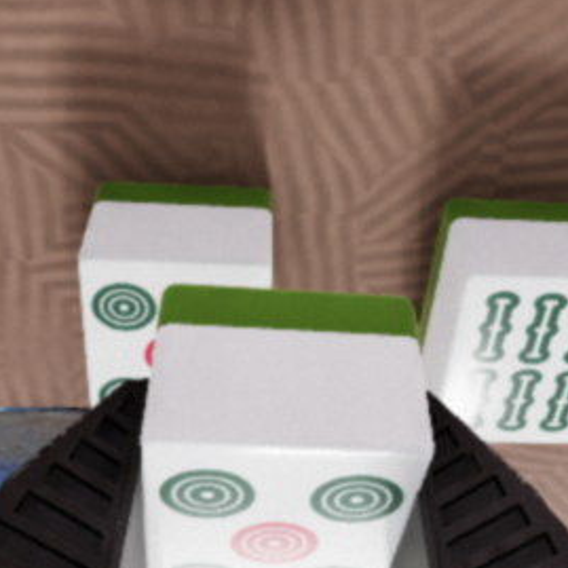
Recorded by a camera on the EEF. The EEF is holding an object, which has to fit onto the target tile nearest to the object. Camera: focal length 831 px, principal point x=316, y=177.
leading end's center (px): x=276, y=388
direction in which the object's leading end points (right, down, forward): [-0.03, -0.66, 0.76]
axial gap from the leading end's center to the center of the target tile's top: 26 mm
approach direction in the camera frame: [-0.05, -0.56, 0.83]
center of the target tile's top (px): x=175, y=356
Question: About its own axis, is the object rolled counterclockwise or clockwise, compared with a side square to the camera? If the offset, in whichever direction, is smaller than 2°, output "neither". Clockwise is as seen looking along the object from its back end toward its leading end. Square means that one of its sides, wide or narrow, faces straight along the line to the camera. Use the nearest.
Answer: clockwise
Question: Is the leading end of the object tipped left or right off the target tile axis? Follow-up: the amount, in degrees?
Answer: right, 1°
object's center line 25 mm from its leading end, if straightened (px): x=277, y=531
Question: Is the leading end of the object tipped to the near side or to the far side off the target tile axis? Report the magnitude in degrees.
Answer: near side, 7°
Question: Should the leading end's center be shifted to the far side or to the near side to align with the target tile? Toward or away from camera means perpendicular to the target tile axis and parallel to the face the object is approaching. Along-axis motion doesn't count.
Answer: far side
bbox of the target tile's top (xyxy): [74, 255, 273, 440]
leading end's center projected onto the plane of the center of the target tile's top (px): x=274, y=279
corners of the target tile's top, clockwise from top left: x=74, y=255, x=273, y=263, x=259, y=440, x=91, y=437
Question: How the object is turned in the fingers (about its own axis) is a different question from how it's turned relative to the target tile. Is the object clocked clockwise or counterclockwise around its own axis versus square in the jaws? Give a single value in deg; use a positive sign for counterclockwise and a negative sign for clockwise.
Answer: -2
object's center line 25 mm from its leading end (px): x=274, y=543
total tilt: 7°
